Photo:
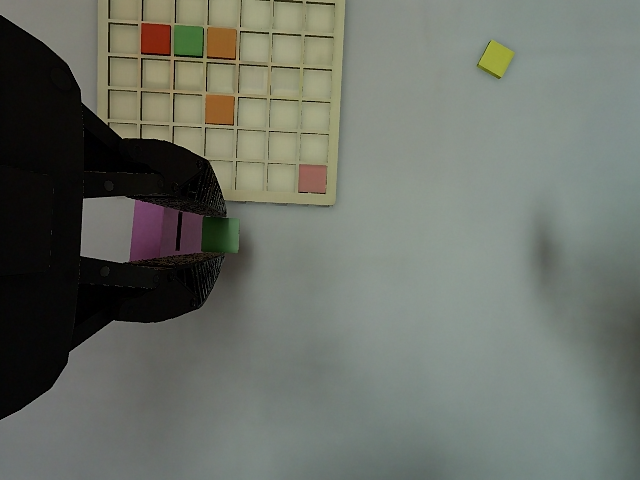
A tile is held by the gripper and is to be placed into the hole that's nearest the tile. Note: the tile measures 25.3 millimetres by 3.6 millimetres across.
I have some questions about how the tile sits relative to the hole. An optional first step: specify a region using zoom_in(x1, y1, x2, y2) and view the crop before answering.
zoom_in(130, 190, 250, 310)
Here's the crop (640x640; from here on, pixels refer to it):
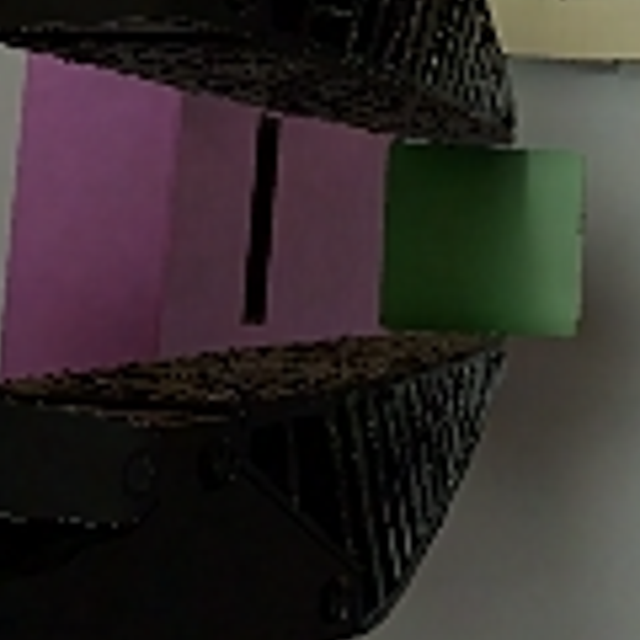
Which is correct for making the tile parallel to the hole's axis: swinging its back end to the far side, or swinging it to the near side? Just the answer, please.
Near side
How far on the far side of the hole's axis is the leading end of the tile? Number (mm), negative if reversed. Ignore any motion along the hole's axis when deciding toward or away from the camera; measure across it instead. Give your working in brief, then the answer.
Leading end at (386, 234), hole at (261, 219)
Gap along the axis ≈ 22.1 mm
Pushed straight in, it lands at (220, 227)
Its miss has a component of 40.8 px to the near side
Scale that way ≈ 3.65 px/mm
Offset = 40.8 / 3.65 = 11.2 mm
Answer: -11.2
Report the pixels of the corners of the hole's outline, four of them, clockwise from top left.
(259, 120), (279, 127), (263, 317), (243, 315)
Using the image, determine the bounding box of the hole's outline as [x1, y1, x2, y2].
[243, 120, 279, 317]
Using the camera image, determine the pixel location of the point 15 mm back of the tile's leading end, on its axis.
(502, 240)
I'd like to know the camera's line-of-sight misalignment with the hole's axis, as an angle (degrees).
64
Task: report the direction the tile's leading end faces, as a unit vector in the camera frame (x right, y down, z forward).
[-0.99, -0.05, -0.16]
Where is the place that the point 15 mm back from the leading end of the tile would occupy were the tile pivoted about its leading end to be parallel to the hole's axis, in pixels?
(498, 239)
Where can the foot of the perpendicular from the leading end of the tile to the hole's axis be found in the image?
(418, 226)
